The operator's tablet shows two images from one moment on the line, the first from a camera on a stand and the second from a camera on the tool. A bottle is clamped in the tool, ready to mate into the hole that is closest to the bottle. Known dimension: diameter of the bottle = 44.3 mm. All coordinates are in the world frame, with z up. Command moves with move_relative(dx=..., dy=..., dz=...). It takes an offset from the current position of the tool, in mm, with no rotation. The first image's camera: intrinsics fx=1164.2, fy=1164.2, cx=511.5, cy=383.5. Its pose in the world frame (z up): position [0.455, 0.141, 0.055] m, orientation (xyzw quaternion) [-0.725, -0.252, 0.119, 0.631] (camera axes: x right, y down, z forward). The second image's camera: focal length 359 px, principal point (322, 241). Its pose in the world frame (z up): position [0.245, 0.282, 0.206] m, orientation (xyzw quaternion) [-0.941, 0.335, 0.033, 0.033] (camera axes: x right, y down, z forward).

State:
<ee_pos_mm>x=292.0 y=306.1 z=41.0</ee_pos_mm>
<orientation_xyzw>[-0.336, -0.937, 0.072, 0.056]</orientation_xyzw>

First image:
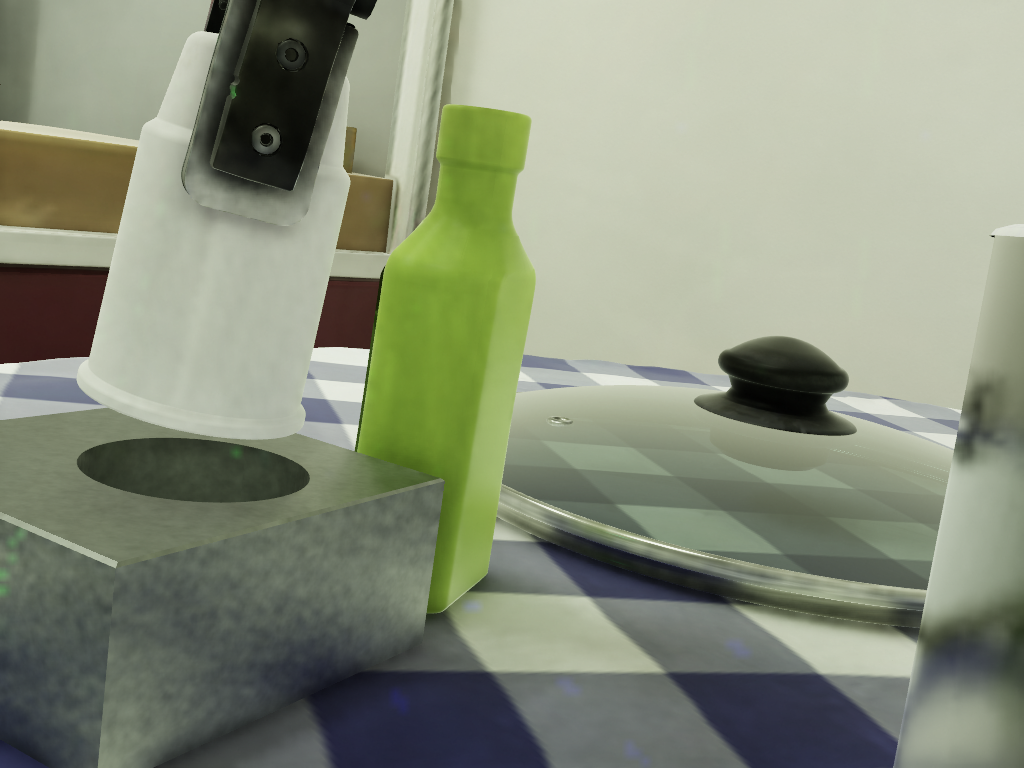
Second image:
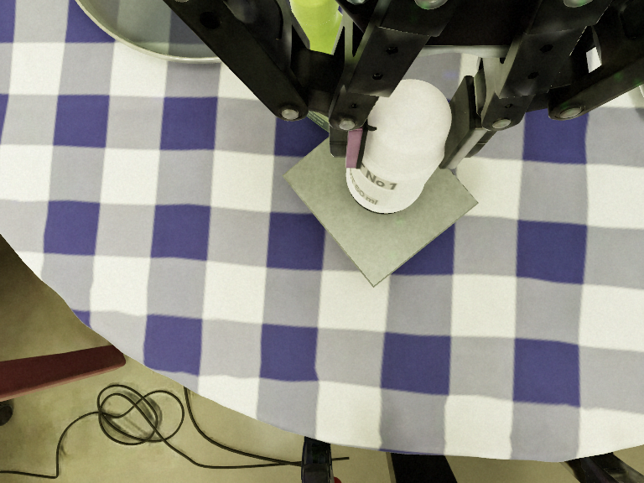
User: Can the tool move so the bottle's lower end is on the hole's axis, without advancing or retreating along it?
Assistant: move_relative(dx=1.8, dy=0.9, dz=0.0)
